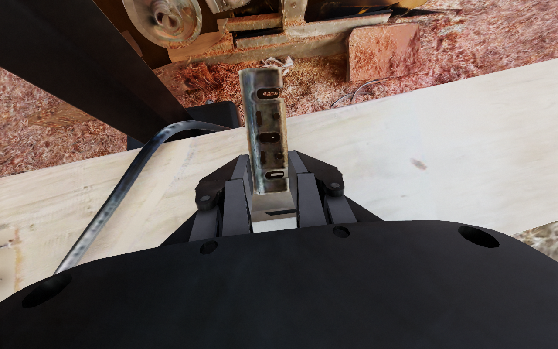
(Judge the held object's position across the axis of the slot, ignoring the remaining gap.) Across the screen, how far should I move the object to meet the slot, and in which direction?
7.2 mm to the right
